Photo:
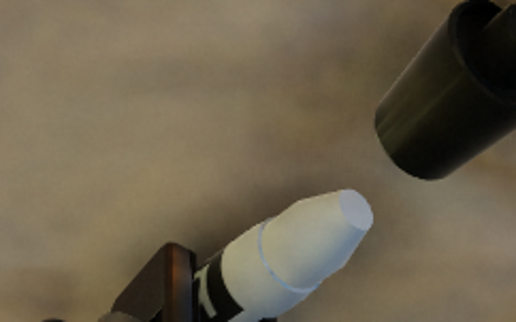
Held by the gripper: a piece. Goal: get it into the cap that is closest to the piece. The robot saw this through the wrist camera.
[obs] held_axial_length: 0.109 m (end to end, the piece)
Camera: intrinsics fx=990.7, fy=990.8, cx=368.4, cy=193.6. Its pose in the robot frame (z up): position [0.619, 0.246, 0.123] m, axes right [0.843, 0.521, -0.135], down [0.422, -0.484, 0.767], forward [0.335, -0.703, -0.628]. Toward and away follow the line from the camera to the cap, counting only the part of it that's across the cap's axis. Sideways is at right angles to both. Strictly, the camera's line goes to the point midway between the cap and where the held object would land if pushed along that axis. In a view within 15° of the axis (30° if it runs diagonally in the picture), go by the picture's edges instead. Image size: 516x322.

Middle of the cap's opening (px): (415, 137)
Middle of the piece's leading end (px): (356, 209)
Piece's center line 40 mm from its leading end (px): (222, 302)
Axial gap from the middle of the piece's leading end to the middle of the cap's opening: 23.2 mm
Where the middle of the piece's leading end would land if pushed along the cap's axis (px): (431, 140)
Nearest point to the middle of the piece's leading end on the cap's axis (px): (341, 207)
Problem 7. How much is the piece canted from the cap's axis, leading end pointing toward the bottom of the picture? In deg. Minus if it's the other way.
6
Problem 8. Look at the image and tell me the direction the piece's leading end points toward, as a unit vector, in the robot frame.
[0.18, 0.98, -0.09]
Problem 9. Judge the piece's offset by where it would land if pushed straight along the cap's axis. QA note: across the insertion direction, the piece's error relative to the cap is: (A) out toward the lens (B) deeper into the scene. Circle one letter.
B
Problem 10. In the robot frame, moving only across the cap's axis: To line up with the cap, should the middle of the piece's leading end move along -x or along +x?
-x
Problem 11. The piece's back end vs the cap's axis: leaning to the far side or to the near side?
Near side
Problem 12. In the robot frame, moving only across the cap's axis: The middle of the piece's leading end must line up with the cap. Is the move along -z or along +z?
+z
